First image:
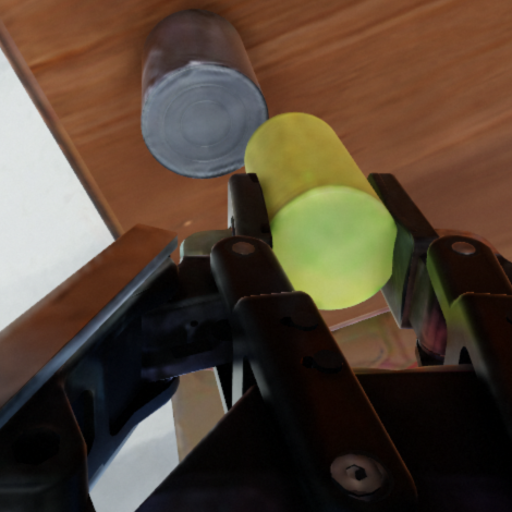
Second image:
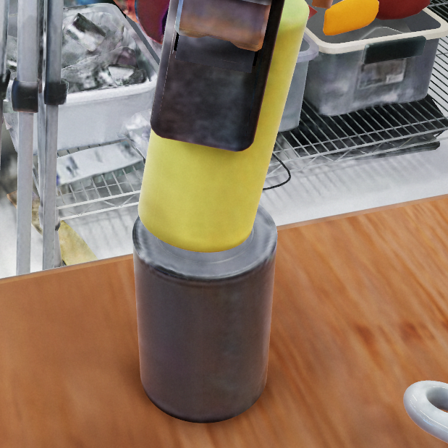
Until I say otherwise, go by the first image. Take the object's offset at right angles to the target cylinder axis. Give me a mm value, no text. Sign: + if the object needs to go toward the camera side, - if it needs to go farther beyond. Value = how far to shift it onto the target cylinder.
7.1
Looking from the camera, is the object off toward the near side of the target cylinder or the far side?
Far side
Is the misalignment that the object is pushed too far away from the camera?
Yes
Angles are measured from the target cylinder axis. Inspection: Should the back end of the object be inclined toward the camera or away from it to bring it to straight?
The back end should be inclined 10° away from the camera.
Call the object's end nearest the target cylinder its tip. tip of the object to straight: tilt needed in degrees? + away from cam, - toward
-10°
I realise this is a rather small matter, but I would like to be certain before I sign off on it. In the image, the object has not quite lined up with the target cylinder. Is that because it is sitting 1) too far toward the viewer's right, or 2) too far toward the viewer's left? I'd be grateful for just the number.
1
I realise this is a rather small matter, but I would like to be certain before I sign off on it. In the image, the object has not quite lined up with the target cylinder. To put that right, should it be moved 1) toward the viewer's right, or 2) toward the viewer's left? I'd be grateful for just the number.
2
